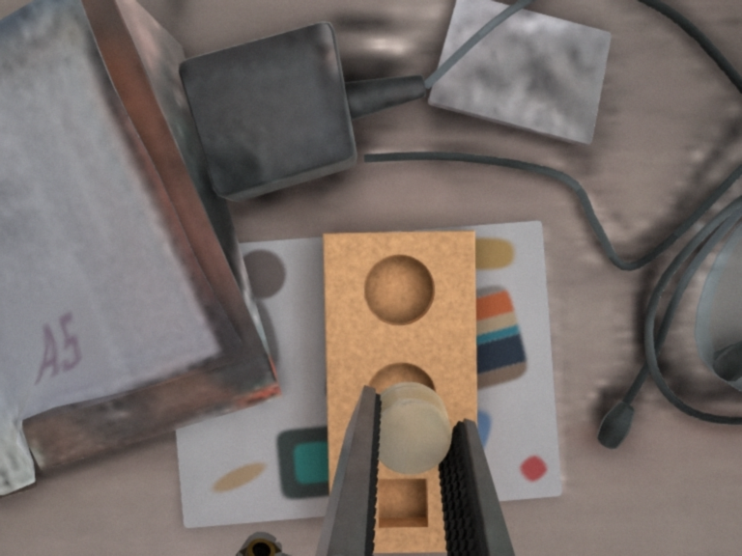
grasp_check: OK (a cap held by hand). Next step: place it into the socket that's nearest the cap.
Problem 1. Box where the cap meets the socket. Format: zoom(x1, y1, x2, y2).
zoom(300, 290, 530, 520)
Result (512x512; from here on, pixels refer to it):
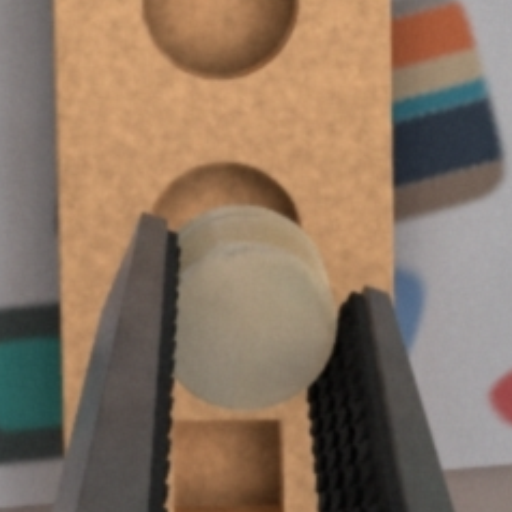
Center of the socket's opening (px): [224, 239]
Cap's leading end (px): [238, 286]
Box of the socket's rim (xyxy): [145, 161, 302, 317]
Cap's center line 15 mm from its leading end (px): [246, 325]
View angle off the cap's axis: 25°
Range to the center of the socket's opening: 27.7 cm
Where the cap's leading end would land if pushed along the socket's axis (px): [223, 205]

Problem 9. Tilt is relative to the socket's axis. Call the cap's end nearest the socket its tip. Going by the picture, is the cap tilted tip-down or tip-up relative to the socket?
tip-up

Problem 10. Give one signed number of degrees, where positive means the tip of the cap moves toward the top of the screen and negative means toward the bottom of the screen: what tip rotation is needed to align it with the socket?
-7

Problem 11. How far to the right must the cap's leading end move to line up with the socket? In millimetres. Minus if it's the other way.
0

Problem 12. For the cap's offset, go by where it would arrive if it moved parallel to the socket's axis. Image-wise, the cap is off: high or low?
High

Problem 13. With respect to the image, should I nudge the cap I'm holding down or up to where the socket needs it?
down

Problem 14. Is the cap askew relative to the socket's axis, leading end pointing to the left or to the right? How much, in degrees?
Left, 2°
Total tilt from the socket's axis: 8°
